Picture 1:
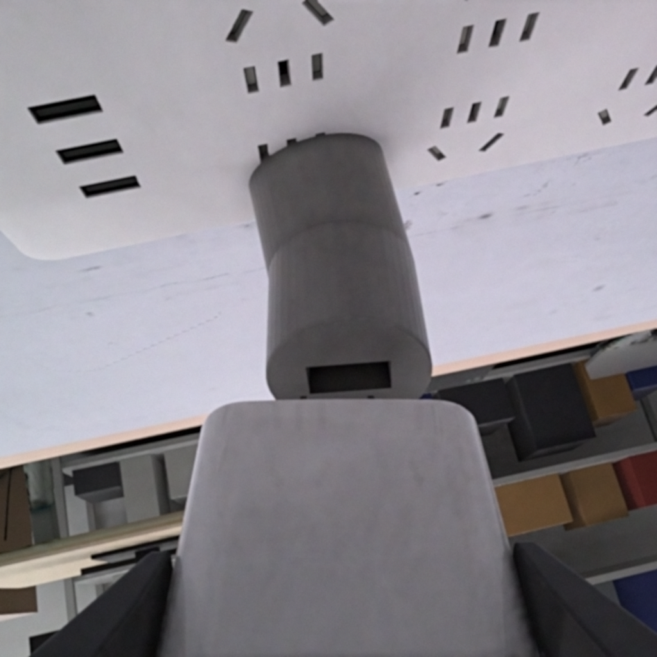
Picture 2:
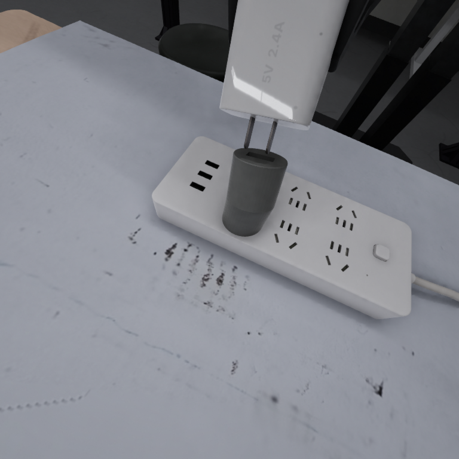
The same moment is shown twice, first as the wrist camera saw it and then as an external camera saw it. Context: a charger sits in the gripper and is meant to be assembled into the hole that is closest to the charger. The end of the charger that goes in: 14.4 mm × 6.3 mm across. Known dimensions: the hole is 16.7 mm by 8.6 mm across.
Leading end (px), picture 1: [336, 401]
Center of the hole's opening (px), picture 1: [349, 377]
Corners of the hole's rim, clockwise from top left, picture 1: [305, 366], [391, 360], [391, 388], [309, 394]
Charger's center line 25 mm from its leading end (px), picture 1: [339, 494]
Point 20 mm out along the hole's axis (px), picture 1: [355, 463]
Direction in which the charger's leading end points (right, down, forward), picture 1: [-0.01, -0.55, 0.84]
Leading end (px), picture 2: [256, 151]
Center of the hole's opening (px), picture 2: [260, 156]
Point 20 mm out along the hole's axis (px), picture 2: [269, 120]
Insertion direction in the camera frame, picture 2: [-0.14, 0.80, 0.59]
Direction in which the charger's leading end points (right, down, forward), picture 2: [-0.21, 0.90, 0.39]
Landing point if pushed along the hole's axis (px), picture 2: [254, 156]
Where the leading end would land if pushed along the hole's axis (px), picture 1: [336, 388]
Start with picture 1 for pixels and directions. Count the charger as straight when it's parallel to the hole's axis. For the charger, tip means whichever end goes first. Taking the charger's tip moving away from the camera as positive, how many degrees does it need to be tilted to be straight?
-13°
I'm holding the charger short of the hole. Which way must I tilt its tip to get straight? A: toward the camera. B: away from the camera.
A
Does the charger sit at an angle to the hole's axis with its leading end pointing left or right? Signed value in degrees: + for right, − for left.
1
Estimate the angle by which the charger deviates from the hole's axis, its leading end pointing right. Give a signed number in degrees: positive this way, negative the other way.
1
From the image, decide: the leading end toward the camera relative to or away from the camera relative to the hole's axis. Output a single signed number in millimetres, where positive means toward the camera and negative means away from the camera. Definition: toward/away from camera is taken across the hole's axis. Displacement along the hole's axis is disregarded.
-3.2
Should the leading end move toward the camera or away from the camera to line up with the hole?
Toward
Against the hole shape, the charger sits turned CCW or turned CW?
CW
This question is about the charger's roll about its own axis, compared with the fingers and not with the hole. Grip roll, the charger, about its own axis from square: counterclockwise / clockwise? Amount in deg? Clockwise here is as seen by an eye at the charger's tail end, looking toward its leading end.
2° clockwise
